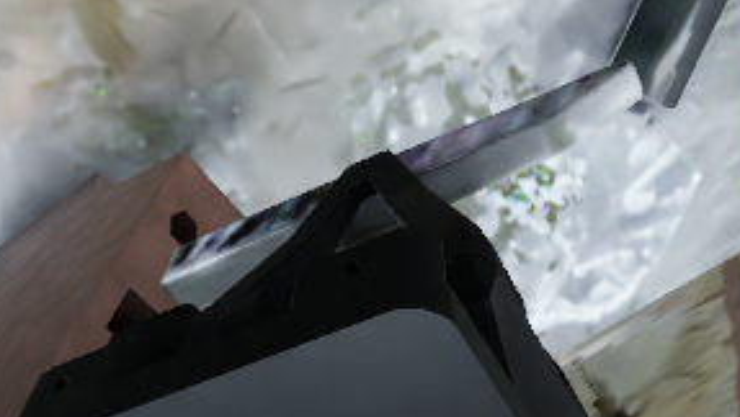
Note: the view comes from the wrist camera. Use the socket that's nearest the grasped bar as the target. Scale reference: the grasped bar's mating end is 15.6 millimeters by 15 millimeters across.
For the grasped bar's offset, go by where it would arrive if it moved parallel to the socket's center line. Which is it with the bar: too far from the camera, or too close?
Too close to the camera, 9.2 mm.
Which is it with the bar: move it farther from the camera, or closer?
Move it farther from the camera, 9.2 mm.
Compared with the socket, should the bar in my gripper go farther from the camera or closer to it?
It should go farther from the camera.
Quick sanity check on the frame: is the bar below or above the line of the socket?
Above
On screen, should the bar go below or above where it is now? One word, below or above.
below
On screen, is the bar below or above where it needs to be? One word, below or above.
above
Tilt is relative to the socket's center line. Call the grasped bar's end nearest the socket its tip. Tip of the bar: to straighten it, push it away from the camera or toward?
Away
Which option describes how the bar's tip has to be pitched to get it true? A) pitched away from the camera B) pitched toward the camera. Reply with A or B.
A
